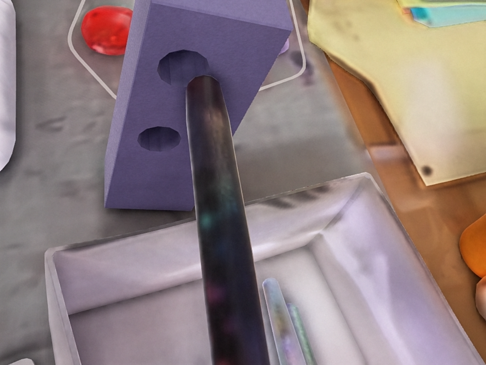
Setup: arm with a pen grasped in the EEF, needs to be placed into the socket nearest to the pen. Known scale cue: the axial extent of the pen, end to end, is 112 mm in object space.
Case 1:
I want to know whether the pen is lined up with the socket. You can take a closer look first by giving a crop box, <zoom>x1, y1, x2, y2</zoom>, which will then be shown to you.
<zoom>90, 20, 280, 210</zoom>
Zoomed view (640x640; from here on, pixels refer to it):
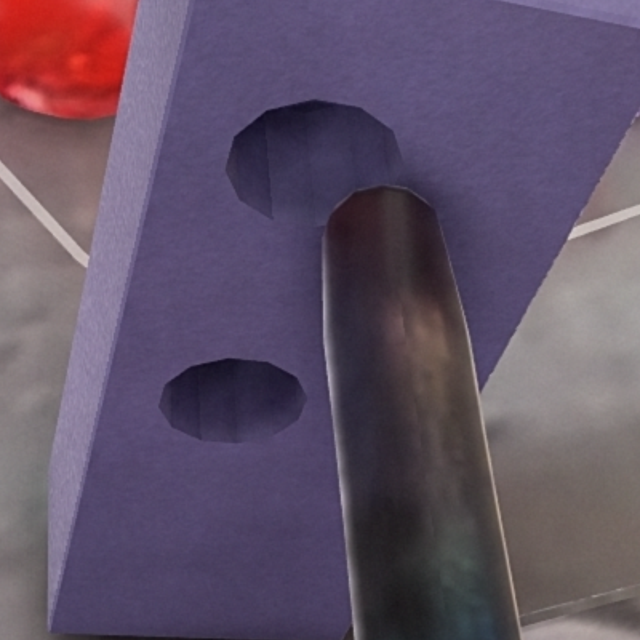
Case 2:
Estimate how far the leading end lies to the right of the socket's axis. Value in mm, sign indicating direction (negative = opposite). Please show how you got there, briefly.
Leading end at x=379, y=210, socket at x=315, y=166
Gap along the axis ≈ 1.2 mm
Pushed straight in, it lands at x=377, y=199
Its miss has a component of 58.5 px right
Scale that way ≈ 12.34 px/mm
Offset = 58.5 / 12.34 = 4.7 mm
Final answer: +4.7
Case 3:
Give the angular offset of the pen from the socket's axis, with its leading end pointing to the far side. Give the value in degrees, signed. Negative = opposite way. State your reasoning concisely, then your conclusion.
Leading end at x=379, y=210
30 mm back along its center line: x=421, y=519
If it were straight, that would be at x=419, y=521
The difference has a component of 1.2 px to the near side
At about 6.99 px/mm, that's 1.2 / 6.99 = 0.2 mm
Its back end leans asin(0.2 / 30) = 0° that way
Final answer: 0
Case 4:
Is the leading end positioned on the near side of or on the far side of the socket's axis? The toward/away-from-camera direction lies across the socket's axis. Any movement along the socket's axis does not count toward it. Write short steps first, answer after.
Leading end at x=379, y=210, socket at x=315, y=166
Gap along the axis ≈ 1.2 mm
Pushed straight in, it lands at x=377, y=199
Its miss has a component of 38.7 px to the far side
Scale that way ≈ 8.64 px/mm
Offset = 38.7 / 8.64 = 4.5 mm
Final answer: Far side
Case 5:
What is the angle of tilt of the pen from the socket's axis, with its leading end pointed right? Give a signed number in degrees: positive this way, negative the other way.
0
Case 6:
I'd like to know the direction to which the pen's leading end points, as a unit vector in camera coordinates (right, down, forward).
[-0.15, -0.86, 0.49]
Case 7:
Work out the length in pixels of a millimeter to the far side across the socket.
8.9
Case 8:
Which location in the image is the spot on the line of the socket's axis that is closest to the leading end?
x=316, y=177
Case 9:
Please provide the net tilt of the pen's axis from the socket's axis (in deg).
0°
